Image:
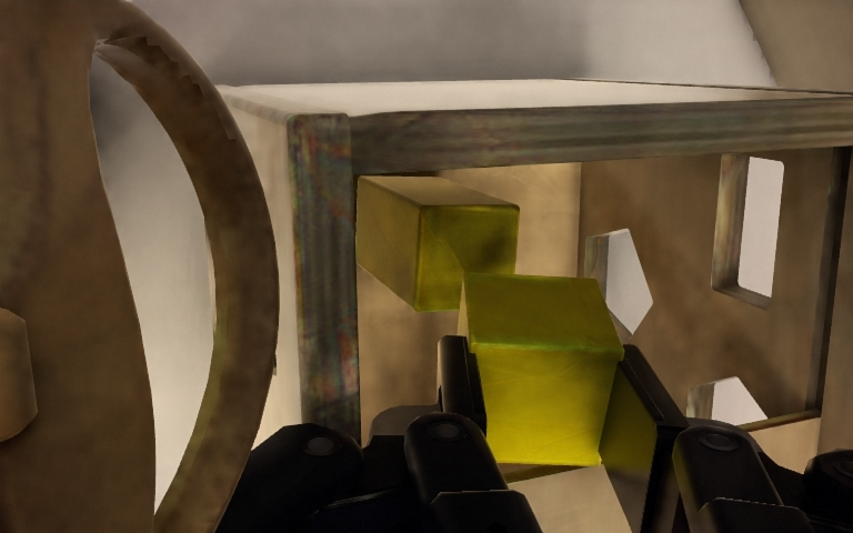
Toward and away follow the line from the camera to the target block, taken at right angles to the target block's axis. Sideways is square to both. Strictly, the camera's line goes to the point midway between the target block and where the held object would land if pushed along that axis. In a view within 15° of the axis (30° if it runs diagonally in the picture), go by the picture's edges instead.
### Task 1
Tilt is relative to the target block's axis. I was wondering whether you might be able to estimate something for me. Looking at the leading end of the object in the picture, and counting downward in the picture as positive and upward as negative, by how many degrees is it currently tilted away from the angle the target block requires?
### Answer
-23°
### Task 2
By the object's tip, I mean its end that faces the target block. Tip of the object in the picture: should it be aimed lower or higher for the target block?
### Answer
lower
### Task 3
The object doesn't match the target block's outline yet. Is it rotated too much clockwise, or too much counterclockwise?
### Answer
It's rotated too much counterclockwise.
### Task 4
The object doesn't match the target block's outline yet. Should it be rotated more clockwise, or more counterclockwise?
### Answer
It should be rotated more clockwise.
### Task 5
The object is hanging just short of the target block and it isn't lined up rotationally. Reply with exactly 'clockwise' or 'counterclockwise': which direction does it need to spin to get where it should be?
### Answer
clockwise
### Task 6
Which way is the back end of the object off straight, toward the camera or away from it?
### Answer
Toward the camera, by 9°.
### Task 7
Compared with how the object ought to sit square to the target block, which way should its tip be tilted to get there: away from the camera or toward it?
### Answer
Toward it
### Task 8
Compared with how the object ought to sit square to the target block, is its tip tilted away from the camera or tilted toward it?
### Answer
Away from the camera
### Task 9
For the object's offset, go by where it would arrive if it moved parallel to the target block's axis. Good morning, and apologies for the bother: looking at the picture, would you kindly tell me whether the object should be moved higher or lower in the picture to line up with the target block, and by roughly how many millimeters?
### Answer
Higher, by 8.2 mm
